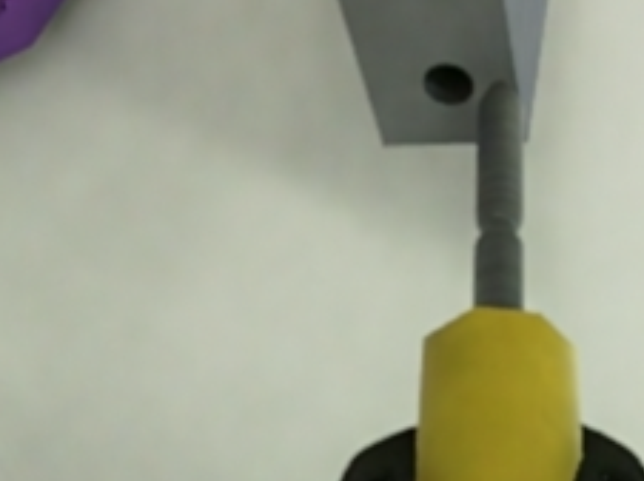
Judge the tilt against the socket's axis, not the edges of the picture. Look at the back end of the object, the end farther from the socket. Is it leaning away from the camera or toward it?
Toward it

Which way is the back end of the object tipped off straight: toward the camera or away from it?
The back end is tipped toward the camera.

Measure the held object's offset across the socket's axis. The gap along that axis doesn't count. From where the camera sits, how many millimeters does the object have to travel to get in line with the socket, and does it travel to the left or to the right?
7.0 mm, to the left

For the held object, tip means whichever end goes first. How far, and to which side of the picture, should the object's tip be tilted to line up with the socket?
5° to the right

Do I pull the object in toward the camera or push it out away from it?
Push it out away from the camera, 3.5 mm.

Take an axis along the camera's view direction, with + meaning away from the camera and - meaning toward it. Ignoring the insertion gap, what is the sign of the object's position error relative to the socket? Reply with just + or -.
-
